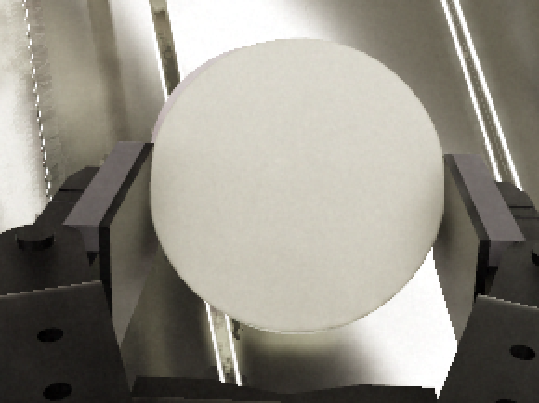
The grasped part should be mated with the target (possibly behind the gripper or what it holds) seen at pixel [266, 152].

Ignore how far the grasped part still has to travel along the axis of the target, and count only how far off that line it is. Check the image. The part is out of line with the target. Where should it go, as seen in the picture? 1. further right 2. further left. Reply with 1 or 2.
2

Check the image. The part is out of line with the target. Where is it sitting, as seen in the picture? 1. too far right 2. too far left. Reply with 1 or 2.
1

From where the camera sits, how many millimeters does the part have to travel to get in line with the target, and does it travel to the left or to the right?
6.0 mm, to the left

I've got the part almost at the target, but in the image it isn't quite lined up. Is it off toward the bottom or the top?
bottom
